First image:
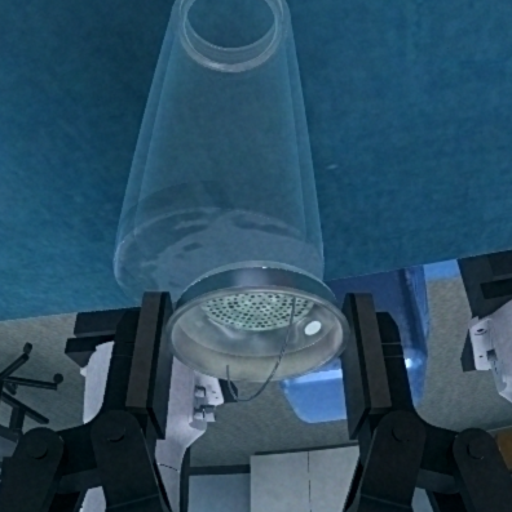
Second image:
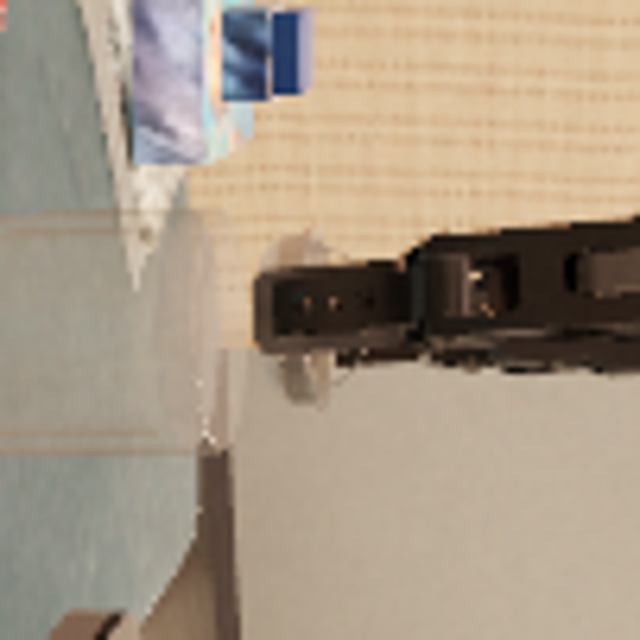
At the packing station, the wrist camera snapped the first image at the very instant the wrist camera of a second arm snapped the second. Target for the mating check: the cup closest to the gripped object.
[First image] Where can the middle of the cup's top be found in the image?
(217, 278)
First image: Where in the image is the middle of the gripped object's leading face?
(256, 298)
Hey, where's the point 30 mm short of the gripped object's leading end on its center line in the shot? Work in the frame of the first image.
(257, 391)
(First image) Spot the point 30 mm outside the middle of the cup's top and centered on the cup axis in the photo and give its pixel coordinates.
(214, 366)
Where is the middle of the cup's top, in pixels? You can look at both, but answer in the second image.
(222, 330)
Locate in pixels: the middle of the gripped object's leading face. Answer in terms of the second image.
(266, 320)
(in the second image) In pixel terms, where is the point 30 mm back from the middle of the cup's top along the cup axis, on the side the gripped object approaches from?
(332, 329)
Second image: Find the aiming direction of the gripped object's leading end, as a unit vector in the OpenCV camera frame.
[-1.00, 0.03, 0.01]
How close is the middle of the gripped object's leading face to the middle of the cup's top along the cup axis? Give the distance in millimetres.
9.6 mm
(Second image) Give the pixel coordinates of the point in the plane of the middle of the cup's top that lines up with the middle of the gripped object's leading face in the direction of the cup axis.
(232, 321)
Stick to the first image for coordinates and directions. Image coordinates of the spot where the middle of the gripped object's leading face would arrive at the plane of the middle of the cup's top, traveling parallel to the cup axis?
(256, 272)
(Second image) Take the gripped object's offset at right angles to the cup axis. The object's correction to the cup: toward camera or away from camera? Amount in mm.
Toward camera, 12.3 mm.
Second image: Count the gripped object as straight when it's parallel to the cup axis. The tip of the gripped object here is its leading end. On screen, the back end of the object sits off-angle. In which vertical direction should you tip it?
Down
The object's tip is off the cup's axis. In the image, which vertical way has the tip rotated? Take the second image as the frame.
Down
